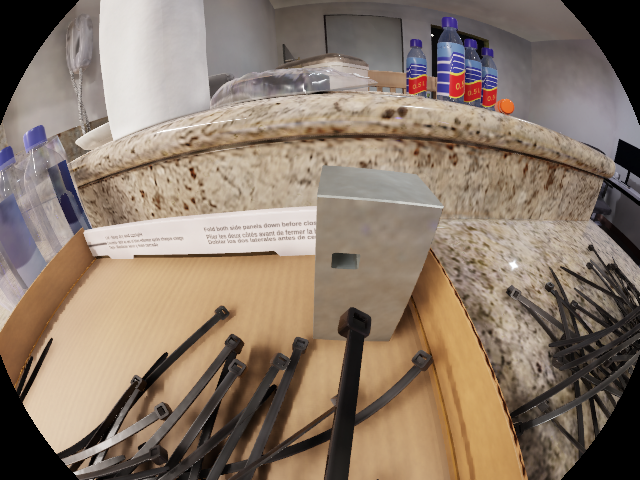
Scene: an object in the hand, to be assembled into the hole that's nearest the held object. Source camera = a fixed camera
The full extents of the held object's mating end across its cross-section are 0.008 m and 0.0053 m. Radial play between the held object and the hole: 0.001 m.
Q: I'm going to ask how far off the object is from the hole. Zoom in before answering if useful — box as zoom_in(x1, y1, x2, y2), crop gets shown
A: zoom_in(230, 190, 510, 470)
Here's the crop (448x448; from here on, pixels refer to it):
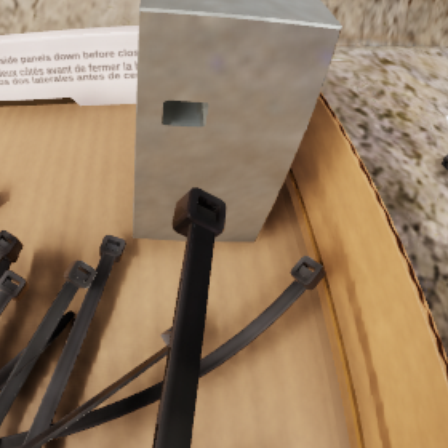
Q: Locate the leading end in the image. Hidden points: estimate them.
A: (200, 197)
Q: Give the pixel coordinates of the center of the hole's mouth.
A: (184, 114)
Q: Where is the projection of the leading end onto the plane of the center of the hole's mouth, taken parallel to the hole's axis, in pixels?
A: (195, 106)
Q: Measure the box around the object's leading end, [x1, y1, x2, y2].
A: [174, 182, 225, 210]
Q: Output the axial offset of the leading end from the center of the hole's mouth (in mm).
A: 25 mm
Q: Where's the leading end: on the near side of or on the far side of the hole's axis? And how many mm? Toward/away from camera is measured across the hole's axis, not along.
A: near side, 2 mm
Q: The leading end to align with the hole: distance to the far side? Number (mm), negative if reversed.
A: 2
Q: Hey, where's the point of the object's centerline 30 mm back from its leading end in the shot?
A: (205, 373)
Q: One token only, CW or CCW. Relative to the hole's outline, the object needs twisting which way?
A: CCW
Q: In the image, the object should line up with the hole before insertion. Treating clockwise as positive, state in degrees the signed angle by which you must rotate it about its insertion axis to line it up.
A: -26°
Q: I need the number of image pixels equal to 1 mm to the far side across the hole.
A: 3.4
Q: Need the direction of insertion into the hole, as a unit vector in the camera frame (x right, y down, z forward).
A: [0.06, -0.57, 0.82]
